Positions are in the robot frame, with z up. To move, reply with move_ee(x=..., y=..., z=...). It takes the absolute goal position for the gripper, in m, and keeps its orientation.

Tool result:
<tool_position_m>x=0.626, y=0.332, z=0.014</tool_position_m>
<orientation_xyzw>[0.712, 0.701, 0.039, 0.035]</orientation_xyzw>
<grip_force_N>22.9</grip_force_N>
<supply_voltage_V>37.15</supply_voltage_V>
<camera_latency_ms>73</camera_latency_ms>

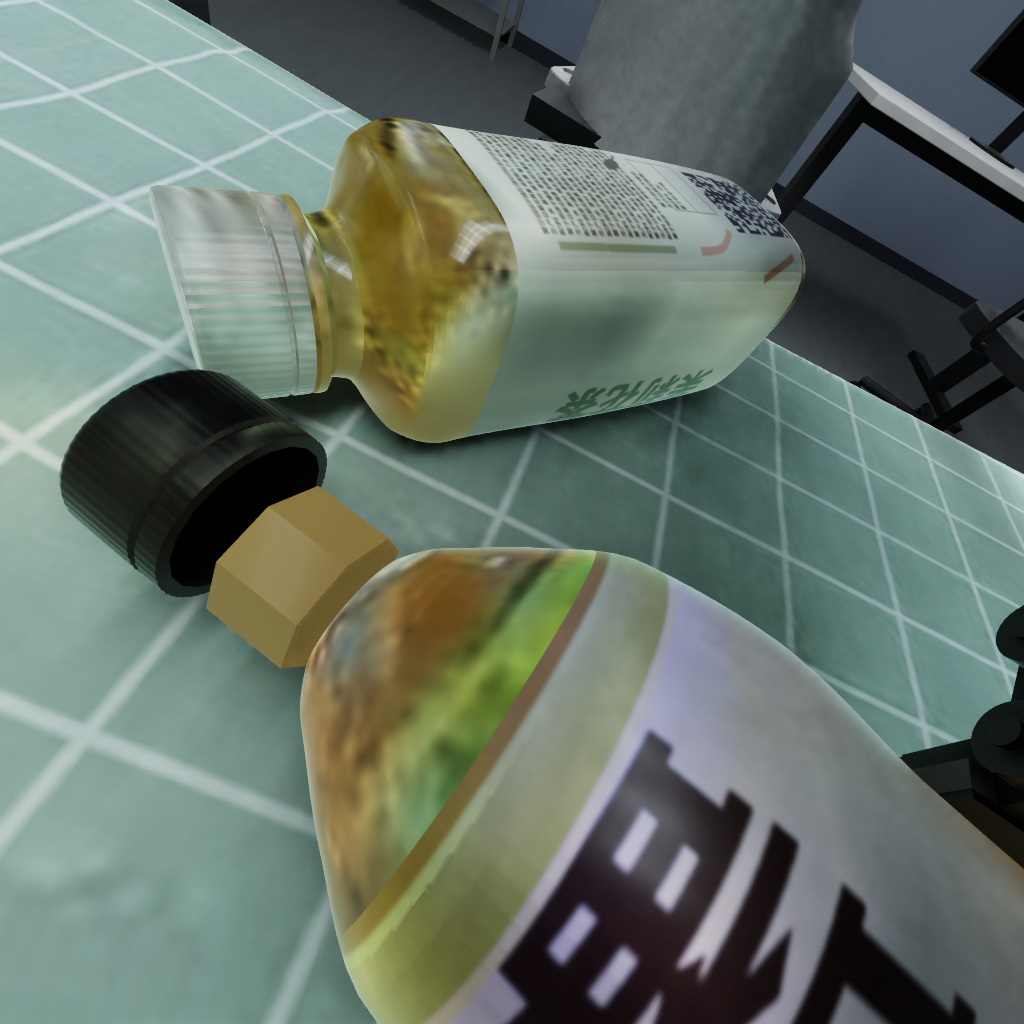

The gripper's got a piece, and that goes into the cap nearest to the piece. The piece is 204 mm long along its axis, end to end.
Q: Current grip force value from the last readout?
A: 22.9 N
